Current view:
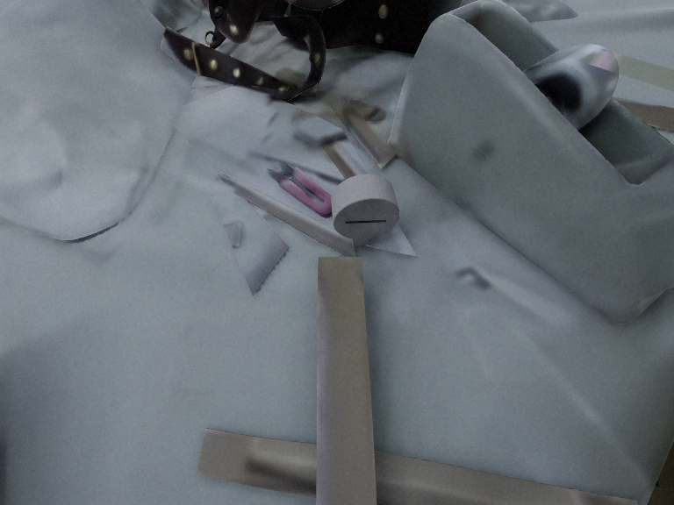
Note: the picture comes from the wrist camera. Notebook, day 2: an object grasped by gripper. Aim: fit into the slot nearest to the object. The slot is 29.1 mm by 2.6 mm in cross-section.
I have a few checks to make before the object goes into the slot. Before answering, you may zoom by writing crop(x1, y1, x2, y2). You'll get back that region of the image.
crop(210, 190, 480, 460)
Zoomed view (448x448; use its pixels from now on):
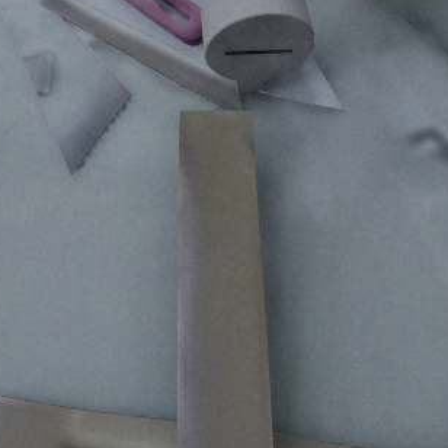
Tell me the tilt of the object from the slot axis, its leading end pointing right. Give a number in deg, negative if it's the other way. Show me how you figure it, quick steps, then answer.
Leading end at [216, 110]
50 mm back along its center line: [221, 252]
If it were straight, that would be at [230, 251]
The difference has a component of 10.6 px left
At about 3.14 px/mm, that's 10.6 / 3.14 = 3.4 mm
Its back end leans asin(3.4 / 50) = 4° that way, so its leading end points right
Final answer: 4
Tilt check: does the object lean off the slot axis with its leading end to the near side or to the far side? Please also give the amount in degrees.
4° to the near side
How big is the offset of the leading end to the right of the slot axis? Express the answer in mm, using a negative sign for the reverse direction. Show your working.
Leading end at [216, 110], slot at [259, 52]
Gap along the axis ≈ 26.5 mm
Pushed straight in, it lands at [210, 53]
Its miss has a component of 48.6 px left
Scale that way ≈ 2.43 px/mm
Offset = 48.6 / 2.43 = 20.0 mm
Final answer: -20.0
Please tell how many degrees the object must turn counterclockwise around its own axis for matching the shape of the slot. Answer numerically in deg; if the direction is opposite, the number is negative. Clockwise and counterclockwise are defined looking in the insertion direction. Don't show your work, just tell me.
-5
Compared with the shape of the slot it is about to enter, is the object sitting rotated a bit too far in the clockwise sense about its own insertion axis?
No
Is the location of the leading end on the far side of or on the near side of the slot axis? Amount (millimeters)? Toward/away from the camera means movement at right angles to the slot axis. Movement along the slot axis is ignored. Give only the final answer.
4.5 mm to the near side
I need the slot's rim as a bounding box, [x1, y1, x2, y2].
[224, 49, 294, 55]
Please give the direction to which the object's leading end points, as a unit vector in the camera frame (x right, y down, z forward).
[-0.02, -0.91, 0.42]
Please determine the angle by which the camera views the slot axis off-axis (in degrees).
55
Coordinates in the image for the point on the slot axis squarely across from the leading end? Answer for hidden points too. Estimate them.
[269, 108]
